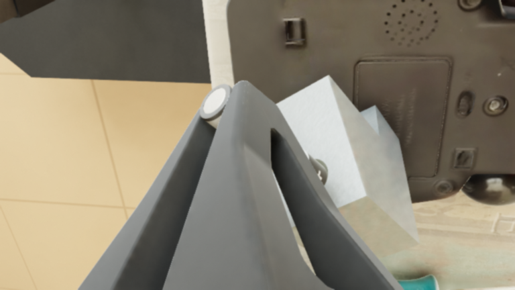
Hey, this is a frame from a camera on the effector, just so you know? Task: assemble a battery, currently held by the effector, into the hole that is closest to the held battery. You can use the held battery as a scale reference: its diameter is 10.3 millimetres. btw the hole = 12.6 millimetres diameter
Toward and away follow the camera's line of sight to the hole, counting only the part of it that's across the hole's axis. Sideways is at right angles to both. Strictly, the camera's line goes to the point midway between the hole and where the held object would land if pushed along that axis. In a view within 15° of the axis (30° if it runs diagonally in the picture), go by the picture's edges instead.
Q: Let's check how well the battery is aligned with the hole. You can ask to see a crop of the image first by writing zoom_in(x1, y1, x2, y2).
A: zoom_in(270, 130, 390, 250)
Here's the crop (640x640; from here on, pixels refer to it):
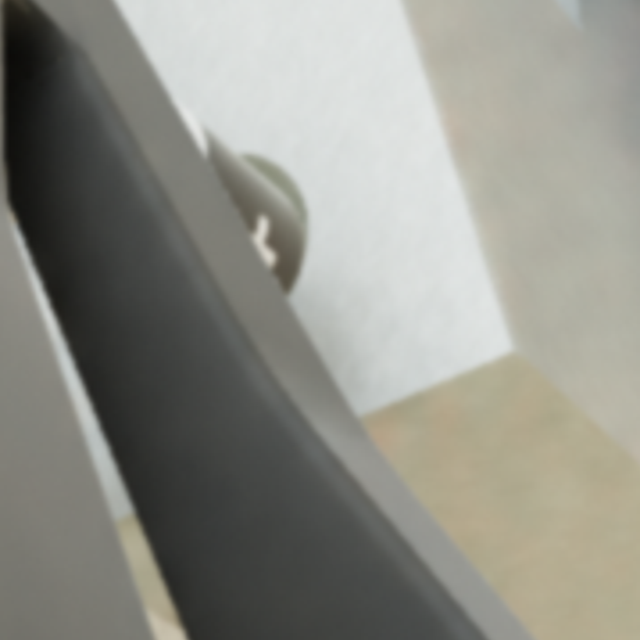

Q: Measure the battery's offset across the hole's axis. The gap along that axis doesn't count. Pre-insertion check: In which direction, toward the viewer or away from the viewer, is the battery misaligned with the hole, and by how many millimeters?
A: Toward the viewer, 8.8 mm

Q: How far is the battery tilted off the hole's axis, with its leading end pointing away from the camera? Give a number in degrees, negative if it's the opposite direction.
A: -8

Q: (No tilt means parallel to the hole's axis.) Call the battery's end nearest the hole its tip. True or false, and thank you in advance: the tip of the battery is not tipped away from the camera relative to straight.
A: True

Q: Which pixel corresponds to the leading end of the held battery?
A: (243, 280)

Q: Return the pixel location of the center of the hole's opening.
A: (214, 247)

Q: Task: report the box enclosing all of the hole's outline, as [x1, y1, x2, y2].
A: [125, 152, 308, 345]

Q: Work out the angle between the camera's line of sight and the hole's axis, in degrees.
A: 37

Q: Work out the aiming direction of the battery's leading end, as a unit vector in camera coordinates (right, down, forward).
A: [0.63, 0.50, 0.60]

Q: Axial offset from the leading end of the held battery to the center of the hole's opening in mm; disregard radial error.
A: 7.6 mm

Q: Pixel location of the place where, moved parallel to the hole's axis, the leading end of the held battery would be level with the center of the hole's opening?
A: (304, 330)

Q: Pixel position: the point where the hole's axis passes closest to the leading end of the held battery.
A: (152, 196)

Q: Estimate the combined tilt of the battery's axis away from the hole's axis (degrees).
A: 8
